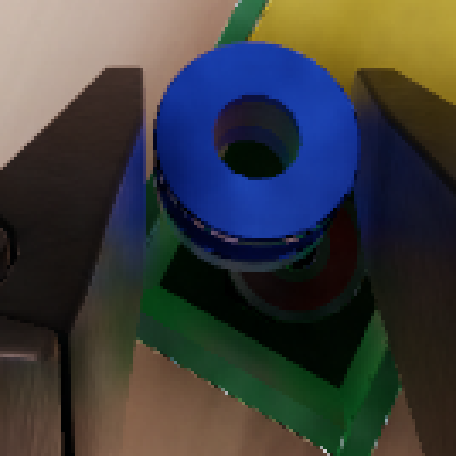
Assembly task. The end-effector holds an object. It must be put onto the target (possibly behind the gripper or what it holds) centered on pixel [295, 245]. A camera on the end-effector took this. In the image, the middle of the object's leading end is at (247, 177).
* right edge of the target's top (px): (370, 245)
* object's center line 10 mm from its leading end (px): (254, 149)
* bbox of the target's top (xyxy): [221, 171, 370, 323]
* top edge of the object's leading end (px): (243, 90)
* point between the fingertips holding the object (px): (245, 108)
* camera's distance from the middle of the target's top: 13.8 cm
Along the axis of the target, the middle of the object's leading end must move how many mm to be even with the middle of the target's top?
Unclear from nearly end-on: about 18 to 32 mm. A side view would settle it.
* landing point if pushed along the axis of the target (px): (259, 187)
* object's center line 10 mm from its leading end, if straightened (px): (240, 172)
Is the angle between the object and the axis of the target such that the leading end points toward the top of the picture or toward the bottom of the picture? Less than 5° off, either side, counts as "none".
down
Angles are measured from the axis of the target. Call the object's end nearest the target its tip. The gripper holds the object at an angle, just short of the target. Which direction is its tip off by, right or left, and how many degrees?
Left, 8 degrees
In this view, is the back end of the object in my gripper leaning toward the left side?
No
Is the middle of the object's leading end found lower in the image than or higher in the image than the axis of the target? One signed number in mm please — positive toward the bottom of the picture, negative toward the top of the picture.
-7.4
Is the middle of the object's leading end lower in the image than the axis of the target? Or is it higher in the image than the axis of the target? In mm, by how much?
higher, 7.4 mm
